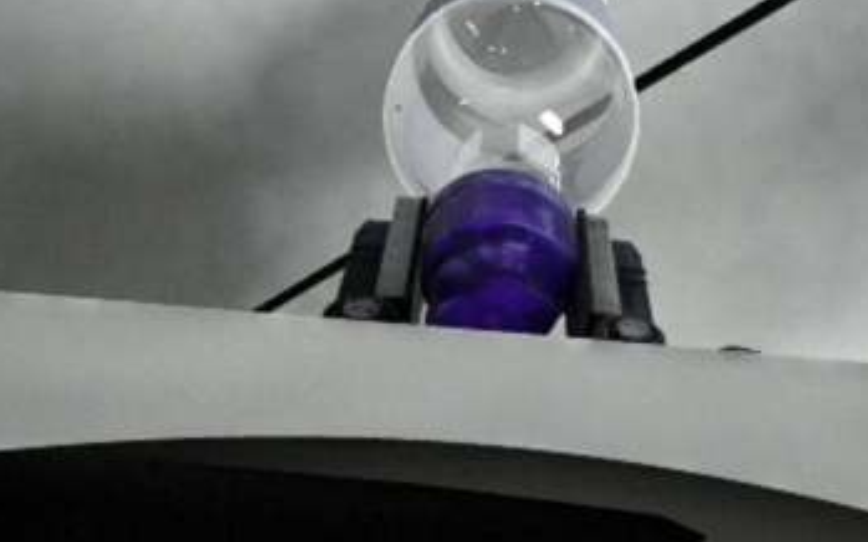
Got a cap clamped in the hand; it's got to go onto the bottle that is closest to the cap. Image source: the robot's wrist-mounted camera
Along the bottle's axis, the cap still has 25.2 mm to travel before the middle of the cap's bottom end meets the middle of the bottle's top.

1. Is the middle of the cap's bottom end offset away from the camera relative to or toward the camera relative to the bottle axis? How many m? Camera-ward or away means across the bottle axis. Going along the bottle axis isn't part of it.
Toward, 0.0044 m

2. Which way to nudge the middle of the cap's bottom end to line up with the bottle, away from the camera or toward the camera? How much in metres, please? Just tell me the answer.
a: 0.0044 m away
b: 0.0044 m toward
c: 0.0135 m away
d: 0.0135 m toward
a

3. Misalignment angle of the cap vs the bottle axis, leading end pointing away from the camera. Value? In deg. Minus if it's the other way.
-12

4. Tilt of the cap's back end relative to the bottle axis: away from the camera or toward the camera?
Away

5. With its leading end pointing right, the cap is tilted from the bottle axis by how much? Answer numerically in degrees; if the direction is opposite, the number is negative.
-1

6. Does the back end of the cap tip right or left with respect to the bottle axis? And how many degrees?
Right, 1 deg
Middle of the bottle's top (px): [504, 202]
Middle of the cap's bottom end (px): [500, 232]
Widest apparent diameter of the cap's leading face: 154 px
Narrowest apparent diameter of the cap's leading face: 125 px
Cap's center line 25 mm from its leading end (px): [496, 313]
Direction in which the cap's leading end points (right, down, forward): [-0.03, -0.60, 0.80]
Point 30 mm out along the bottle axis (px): [499, 262]
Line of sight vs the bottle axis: 24 deg
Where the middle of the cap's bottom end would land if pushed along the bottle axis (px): [505, 185]
